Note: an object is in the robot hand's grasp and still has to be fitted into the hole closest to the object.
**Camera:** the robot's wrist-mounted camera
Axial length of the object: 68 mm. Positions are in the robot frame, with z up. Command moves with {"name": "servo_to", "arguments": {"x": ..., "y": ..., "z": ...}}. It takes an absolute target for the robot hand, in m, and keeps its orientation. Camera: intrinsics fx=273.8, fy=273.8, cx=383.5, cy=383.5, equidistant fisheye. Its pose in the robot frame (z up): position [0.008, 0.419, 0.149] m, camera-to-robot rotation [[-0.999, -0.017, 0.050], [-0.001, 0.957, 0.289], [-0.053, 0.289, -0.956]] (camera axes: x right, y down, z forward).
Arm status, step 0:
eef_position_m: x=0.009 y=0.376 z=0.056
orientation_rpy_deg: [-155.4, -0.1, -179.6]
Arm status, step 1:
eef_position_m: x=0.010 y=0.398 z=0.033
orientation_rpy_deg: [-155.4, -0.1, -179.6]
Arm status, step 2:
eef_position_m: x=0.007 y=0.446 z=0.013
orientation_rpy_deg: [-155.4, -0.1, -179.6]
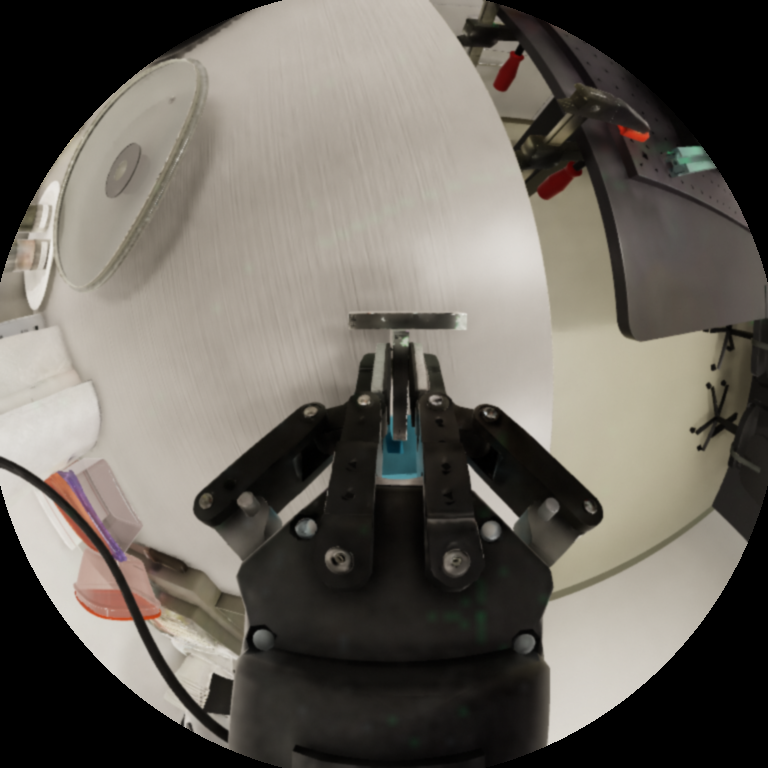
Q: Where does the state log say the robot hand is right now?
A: x=0.007 y=0.446 z=0.013
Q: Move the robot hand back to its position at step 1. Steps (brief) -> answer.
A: Now at x=0.007 y=0.446 z=0.013
Move by x=0.003 y=-0.048 z=0.020
x: 0.007 + 0.003 = 0.010
y: 0.446 - 0.048 = 0.398
z: 0.013 + 0.020 = 0.033
=> {"name": "servo_to", "arguments": {"x": 0.010, "y": 0.398, "z": 0.033}}
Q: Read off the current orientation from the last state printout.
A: [-155.4, -0.1, -179.6]
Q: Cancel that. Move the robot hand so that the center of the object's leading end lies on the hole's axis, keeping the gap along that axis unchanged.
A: {"name": "servo_to", "arguments": {"x": 0.009, "y": 0.446, "z": 0.013}}
